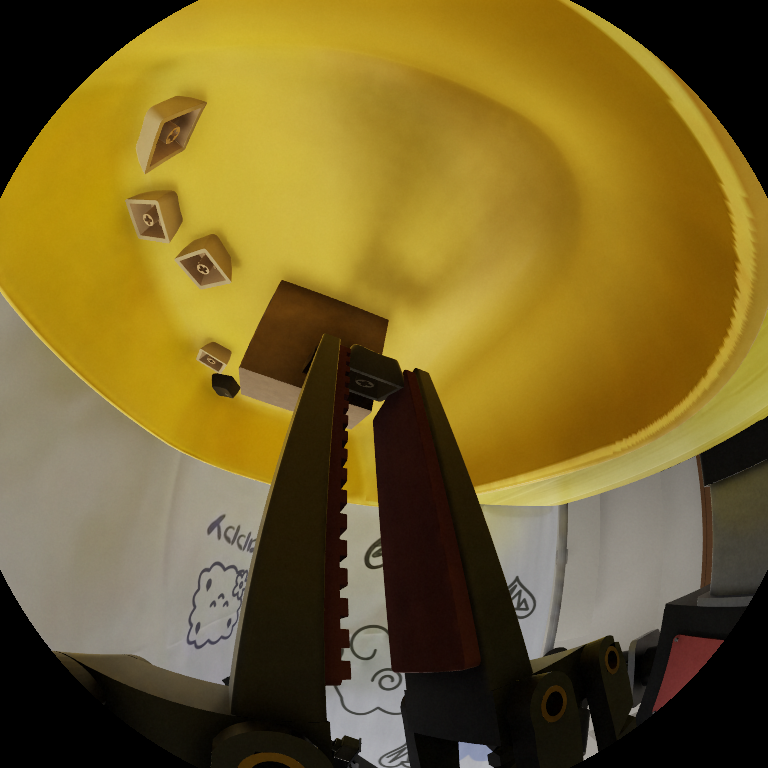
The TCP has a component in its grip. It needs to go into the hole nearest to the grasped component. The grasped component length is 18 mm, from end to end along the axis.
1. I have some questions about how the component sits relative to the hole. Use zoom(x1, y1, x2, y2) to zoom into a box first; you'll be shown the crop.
zoom(270, 280, 460, 470)
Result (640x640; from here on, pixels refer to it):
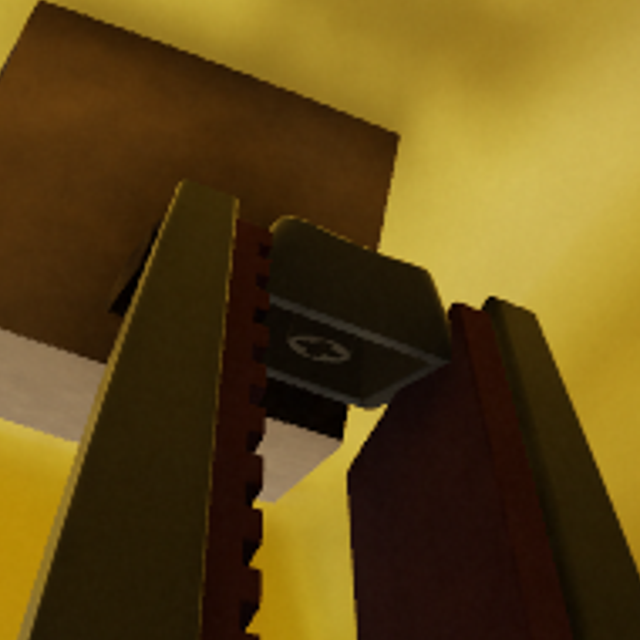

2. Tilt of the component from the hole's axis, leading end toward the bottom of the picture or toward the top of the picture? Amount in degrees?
up, 10 degrees

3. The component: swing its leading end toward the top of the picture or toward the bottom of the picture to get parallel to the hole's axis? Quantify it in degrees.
down, 10 degrees

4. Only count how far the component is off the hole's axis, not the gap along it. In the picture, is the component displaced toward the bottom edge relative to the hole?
Yes

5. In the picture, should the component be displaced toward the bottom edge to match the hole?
No
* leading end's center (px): (294, 333)
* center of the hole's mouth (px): (216, 291)
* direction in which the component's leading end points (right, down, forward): [-0.40, 0.22, 0.89]
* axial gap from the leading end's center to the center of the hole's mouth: 3.8 mm
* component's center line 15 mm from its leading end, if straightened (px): (355, 257)
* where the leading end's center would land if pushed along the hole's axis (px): (282, 349)
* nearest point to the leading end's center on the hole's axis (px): (227, 273)
